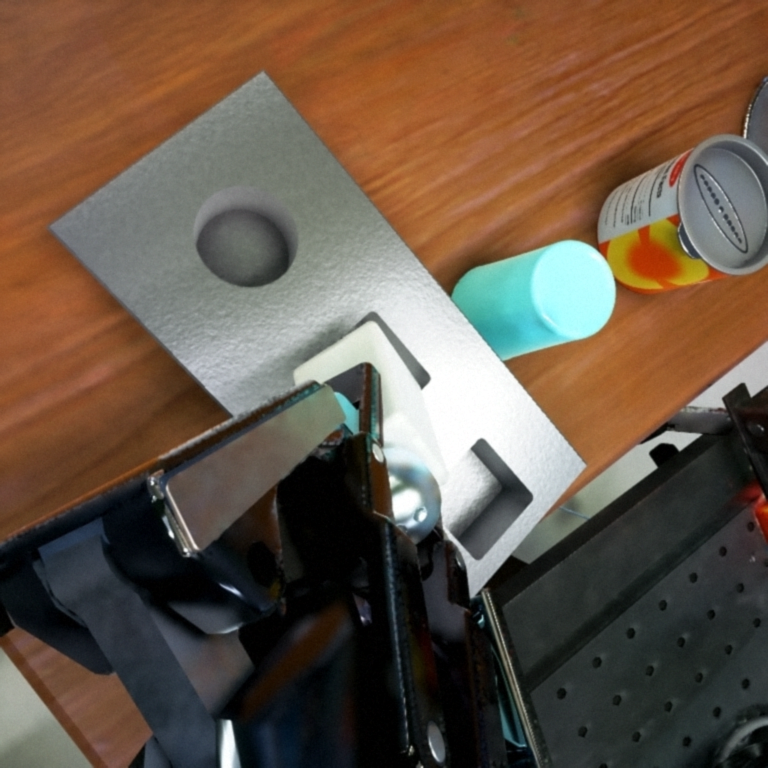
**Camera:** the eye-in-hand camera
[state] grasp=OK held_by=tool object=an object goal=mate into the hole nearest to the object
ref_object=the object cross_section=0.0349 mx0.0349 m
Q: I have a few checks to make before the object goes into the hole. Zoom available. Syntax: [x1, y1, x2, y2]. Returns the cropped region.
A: [110, 130, 540, 560]
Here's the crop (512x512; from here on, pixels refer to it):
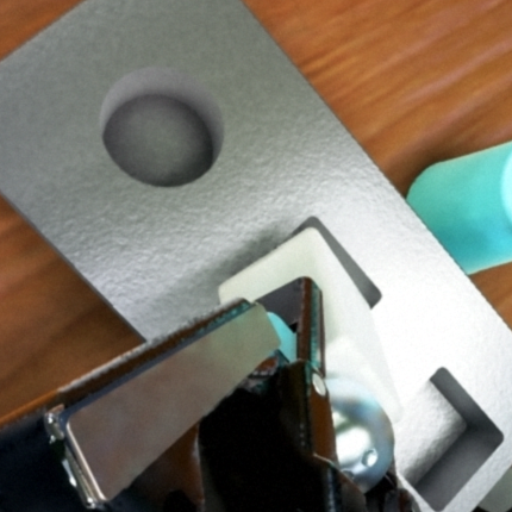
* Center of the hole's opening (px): [310, 292]
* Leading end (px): [295, 297]
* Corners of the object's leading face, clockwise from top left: [214, 286], [312, 222], [371, 307], [279, 365]
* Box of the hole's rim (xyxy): [230, 212, 385, 373]
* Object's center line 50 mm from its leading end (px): [321, 392]
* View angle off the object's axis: 28°
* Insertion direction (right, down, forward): [-0.30, 0.02, 0.95]
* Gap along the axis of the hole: 10.9 mm
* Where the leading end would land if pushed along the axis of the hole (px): [286, 298]
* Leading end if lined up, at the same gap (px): [320, 291]
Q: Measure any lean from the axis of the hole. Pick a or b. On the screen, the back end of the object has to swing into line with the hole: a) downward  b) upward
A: b
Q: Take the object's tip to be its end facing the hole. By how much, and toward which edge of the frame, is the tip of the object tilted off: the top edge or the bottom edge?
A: 28° toward the top edge
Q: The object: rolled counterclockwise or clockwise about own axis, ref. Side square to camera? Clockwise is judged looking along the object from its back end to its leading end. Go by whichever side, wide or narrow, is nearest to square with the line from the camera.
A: Counterclockwise
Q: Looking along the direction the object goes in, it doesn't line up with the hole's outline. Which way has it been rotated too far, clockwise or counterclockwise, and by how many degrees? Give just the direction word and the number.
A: clockwise 4
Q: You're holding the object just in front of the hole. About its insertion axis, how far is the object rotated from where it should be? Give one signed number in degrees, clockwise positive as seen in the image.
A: +4°
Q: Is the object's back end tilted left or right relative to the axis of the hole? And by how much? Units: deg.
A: Left, 6°
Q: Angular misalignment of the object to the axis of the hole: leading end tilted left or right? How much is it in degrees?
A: Right, 6°
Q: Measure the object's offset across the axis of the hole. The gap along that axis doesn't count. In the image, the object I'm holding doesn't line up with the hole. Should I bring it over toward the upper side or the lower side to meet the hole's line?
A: upper
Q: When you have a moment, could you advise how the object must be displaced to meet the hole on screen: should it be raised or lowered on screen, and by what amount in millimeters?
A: Raised, 1.9 mm
